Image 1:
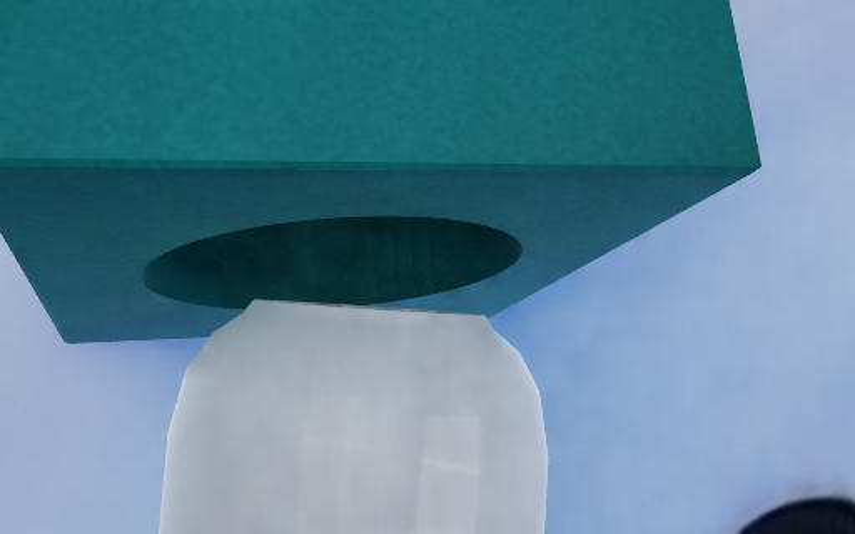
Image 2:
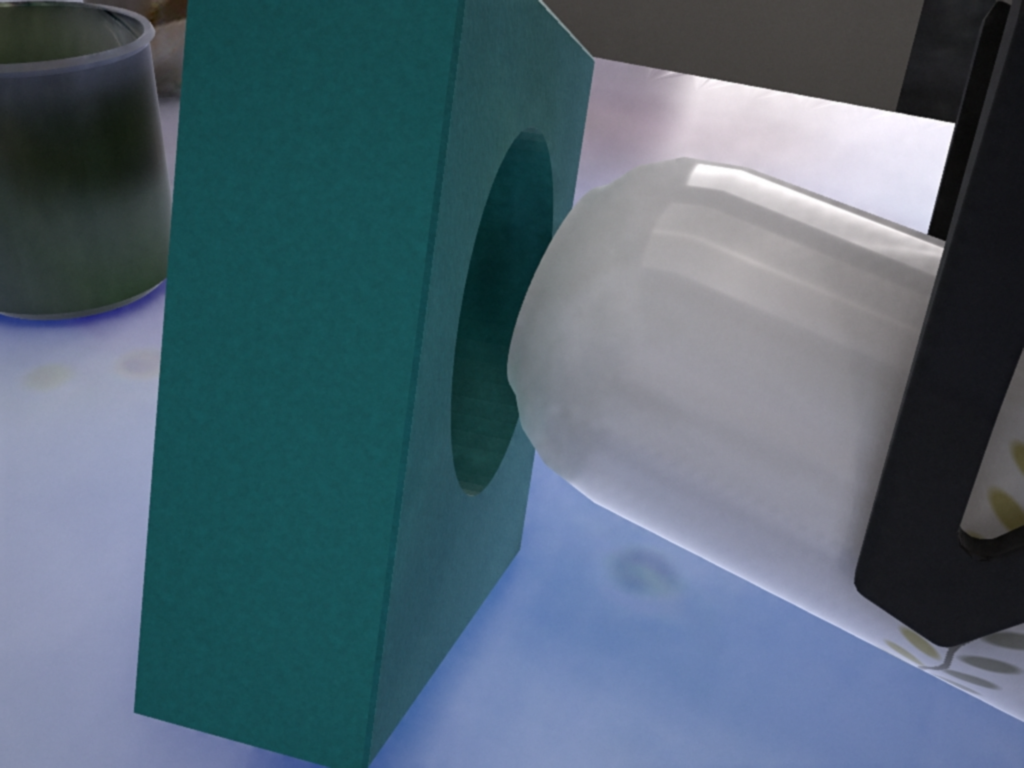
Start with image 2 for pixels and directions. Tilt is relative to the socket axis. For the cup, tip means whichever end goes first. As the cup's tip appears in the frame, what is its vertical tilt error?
Tip tilted up
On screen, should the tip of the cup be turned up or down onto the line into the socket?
down
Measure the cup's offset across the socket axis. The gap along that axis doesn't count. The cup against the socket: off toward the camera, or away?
away
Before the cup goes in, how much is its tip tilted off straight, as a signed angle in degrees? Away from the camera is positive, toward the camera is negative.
+4°
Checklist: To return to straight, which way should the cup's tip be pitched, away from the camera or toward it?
The tip should be pitched 4° toward the camera.
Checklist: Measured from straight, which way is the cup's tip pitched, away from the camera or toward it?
The tip is pitched 4° away from the camera.
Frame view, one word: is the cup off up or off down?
up
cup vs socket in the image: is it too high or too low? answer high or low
high
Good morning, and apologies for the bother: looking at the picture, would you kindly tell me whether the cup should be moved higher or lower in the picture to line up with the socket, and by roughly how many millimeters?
Lower, by 5.8 mm
